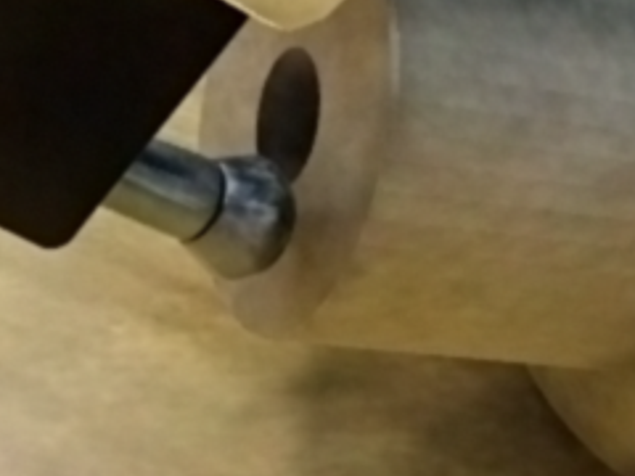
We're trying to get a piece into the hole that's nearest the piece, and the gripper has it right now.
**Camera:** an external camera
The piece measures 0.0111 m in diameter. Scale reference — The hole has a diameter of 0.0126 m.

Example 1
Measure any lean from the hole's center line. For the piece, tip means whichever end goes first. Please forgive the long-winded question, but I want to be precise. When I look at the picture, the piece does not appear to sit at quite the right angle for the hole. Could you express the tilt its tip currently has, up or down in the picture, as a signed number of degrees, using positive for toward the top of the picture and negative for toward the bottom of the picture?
-13°
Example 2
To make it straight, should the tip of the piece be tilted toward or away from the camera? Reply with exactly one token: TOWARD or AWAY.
TOWARD
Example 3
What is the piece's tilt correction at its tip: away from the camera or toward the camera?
The tip needs 10° toward the camera.
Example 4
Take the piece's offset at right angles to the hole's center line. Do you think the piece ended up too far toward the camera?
Yes
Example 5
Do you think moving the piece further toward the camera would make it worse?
Yes
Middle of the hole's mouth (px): (287, 117)
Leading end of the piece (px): (266, 228)
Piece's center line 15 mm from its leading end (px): (128, 173)
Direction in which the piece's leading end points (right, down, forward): [0.74, 0.39, 0.55]
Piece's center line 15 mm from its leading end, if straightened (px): (105, 209)
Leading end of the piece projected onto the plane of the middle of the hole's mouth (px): (299, 231)
